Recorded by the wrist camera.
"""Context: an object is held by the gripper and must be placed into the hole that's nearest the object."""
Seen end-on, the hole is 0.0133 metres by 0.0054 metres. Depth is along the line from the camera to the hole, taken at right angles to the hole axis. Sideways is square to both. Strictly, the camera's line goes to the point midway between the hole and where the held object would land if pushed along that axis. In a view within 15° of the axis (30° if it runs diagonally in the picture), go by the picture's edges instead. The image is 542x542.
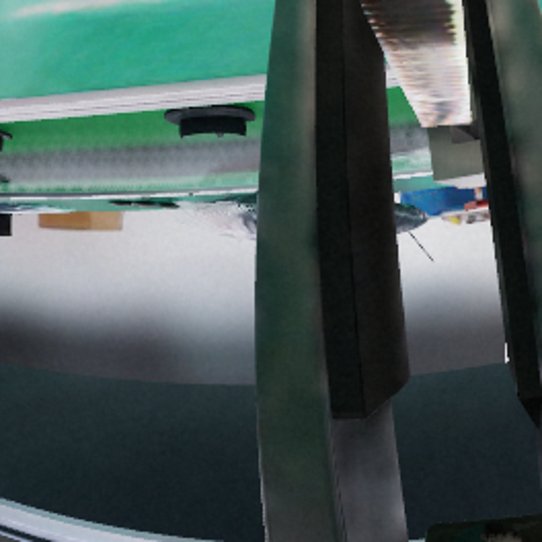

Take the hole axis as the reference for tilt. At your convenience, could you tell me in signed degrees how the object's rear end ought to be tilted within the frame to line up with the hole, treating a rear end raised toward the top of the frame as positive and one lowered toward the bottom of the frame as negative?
-10°
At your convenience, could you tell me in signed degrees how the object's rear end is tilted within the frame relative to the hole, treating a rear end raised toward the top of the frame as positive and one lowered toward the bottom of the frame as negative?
+10°
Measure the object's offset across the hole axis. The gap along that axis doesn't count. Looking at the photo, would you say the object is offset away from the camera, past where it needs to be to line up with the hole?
Yes
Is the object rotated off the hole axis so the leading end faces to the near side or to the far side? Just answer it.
Far side
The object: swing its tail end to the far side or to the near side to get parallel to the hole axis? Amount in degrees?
Far side, 8°
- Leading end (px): x=446, y=116
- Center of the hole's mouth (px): x=476, y=129
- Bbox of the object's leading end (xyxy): [422, 105, 471, 128]
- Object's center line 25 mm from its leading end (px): x=438, y=87
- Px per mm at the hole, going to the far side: 3.9
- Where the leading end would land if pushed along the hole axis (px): x=449, y=118
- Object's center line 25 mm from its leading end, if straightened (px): x=413, y=96
